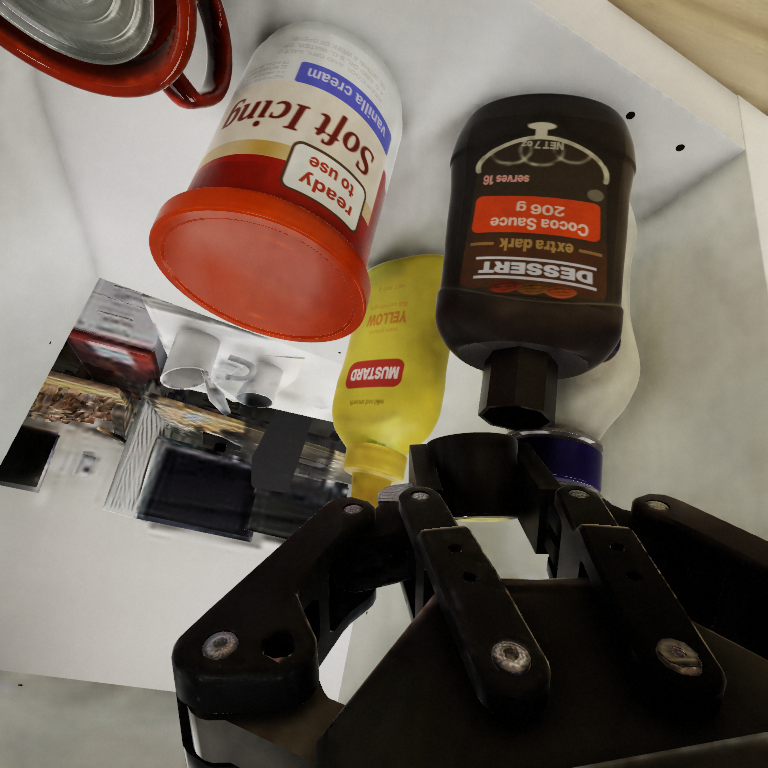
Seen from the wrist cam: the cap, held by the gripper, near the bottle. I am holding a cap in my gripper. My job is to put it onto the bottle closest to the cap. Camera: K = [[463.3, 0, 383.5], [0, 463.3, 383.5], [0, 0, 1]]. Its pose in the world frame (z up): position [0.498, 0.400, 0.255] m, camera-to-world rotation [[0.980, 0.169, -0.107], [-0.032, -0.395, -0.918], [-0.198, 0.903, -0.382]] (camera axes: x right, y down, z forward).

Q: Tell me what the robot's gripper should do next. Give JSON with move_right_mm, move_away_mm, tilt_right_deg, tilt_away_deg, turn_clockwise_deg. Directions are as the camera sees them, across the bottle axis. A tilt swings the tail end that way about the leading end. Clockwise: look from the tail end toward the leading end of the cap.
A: {"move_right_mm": 14.4, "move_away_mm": -1.0, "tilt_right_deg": -11, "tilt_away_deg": -4, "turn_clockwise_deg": 0}
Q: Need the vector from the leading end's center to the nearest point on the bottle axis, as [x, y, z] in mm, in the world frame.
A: [14.1, 3.1, 0.0]
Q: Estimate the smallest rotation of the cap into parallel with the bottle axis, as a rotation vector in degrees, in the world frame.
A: [-3, -12, 0]
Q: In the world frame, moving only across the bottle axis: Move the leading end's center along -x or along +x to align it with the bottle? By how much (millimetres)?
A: +x, 14.1 mm
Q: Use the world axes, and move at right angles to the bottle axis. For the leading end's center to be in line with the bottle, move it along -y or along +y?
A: +y
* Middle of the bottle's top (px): x=515, y=418
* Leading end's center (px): x=470, y=443
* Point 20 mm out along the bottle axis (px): x=510, y=473
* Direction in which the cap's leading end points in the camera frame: [-0.01, -0.94, 0.35]
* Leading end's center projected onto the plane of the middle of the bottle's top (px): x=474, y=414
